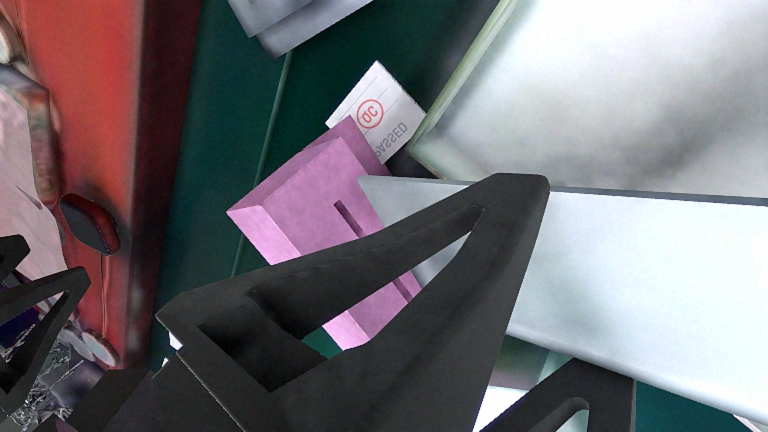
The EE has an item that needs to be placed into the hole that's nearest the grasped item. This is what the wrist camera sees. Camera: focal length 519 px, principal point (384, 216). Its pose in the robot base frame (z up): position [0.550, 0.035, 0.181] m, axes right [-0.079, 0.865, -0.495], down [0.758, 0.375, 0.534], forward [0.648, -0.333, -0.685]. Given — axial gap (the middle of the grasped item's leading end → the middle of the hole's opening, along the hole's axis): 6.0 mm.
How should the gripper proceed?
Swing the item's back end 8° up in the image and 6° towards the camera, pivoting on its leading end. Shift the item 8 mm down in the image and 1 mm towards the camera. Then slide it straight in.

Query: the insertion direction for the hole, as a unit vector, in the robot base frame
[0.63, -0.72, -0.30]

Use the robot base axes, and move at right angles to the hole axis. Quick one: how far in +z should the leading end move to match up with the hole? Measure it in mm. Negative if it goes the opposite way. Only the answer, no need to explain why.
5

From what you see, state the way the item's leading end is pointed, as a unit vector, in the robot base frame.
[0.49, -0.82, -0.30]

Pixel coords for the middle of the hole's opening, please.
(387, 268)

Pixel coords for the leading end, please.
(398, 246)

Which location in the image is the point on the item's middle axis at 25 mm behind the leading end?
(449, 257)

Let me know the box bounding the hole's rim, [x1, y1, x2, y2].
[333, 198, 435, 332]

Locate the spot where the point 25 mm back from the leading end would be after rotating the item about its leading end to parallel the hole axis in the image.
(443, 246)

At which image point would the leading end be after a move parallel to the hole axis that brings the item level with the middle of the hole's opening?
(389, 246)

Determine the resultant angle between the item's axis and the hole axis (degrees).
10
